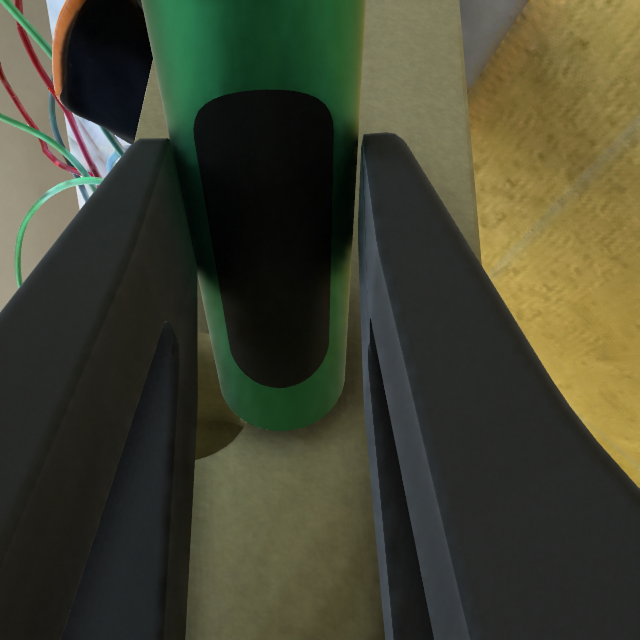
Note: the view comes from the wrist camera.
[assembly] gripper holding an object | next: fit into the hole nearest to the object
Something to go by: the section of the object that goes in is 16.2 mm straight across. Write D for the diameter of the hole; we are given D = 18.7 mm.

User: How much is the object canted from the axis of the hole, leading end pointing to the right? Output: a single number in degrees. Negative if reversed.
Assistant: -1
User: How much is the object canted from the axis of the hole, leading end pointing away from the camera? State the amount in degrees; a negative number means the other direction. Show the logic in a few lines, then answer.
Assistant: If it were straight, the object would be seen about 26° from end-on
It's seen about 32° from end-on
Its back end leans 32 - 26 = 6° further from the camera, so its leading end points nearer to the camera
So: -6
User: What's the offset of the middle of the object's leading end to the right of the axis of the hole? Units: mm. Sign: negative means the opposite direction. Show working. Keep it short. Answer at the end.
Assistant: Leading end at (282, 378), hole at (184, 393)
Gap along the axis ≈ 3.1 mm
Pushed straight in, it lands at (283, 388)
Its miss has a component of 97.4 px to the right
Scale that way ≈ 7.65 px/mm
Offset = 97.4 / 7.65 = 12.7 mm
So: 12.7
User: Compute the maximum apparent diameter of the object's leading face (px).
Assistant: 125
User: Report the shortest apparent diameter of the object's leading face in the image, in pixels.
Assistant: 106
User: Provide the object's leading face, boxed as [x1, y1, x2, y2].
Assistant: [220, 327, 344, 434]
